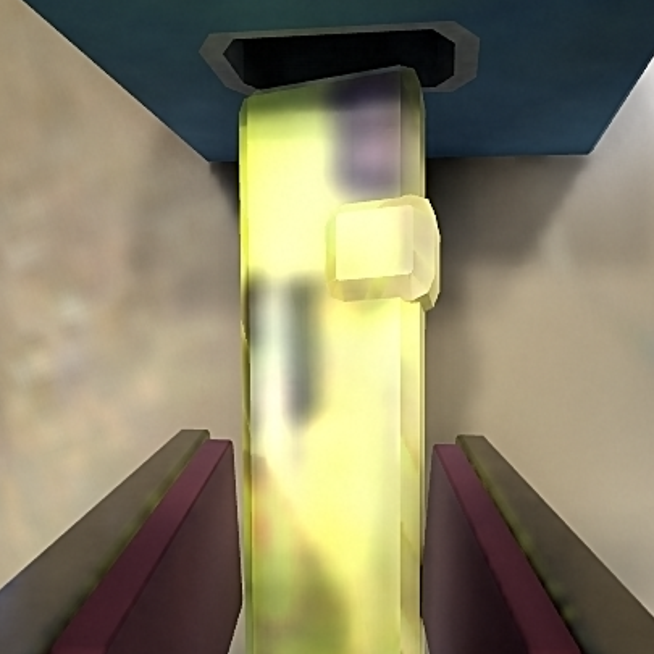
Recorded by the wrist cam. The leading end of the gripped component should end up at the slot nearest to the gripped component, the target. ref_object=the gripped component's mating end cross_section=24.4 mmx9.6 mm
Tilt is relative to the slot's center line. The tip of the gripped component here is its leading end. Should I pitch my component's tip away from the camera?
No.
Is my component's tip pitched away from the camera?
Yes.
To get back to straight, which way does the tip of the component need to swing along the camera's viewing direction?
Toward the camera
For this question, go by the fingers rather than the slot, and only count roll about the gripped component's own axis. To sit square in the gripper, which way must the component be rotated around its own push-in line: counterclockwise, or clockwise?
It must be rotated clockwise, by 15 degrees.
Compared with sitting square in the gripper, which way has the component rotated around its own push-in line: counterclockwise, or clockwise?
It has rotated counterclockwise, by 15 degrees.
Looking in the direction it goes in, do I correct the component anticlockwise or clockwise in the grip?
clockwise
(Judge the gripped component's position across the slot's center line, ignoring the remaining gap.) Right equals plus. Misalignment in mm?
-1.2 mm
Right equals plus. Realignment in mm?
1.2 mm
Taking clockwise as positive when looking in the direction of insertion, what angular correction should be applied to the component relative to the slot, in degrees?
5°
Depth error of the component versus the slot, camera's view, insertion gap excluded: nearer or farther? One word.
farther
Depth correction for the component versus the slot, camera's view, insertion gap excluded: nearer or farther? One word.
nearer
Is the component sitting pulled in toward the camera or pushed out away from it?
Pushed out away from the camera, 2.4 mm.
